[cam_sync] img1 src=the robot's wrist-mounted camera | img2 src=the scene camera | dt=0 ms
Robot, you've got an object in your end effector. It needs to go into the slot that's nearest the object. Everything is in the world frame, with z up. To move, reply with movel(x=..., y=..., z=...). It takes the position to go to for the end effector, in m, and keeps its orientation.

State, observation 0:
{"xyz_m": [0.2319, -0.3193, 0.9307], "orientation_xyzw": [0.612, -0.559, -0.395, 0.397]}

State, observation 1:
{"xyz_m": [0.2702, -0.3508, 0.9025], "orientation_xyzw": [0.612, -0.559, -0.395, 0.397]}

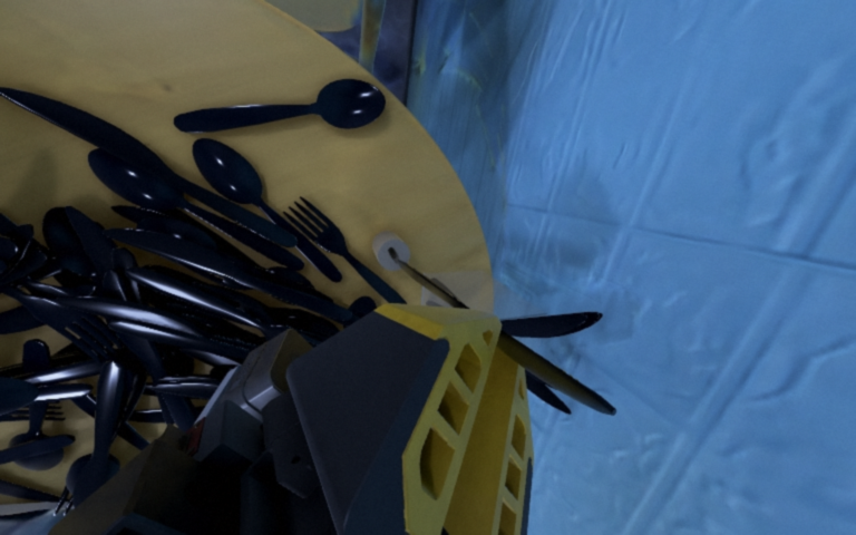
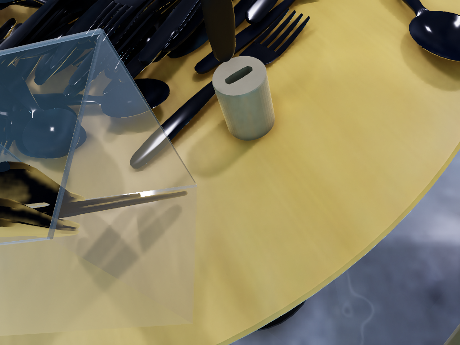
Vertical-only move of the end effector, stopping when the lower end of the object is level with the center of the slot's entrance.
movel(x=0.2702, y=-0.3508, z=0.8898)
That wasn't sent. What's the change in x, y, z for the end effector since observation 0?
[0.0383, -0.0315, -0.0282]
